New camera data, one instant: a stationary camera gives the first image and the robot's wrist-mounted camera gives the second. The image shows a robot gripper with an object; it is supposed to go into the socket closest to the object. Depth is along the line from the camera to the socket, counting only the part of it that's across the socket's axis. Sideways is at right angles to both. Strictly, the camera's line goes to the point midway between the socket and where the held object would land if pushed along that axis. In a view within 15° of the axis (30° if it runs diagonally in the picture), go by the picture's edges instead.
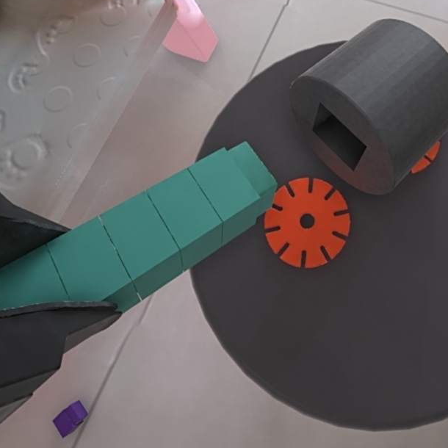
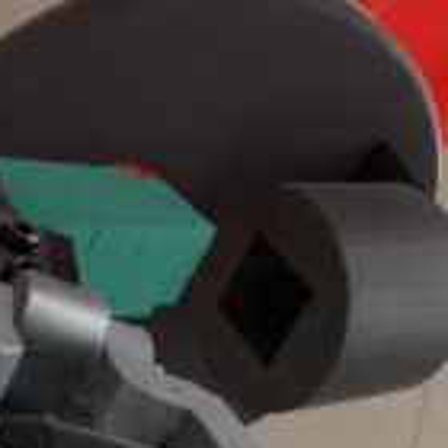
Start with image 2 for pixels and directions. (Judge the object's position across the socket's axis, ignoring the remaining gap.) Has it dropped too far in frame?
No
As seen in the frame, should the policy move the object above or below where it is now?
Below
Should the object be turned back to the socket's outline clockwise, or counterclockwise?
clockwise
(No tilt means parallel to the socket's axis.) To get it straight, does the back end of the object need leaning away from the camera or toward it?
Away from the camera
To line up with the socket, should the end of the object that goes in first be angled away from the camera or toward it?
toward
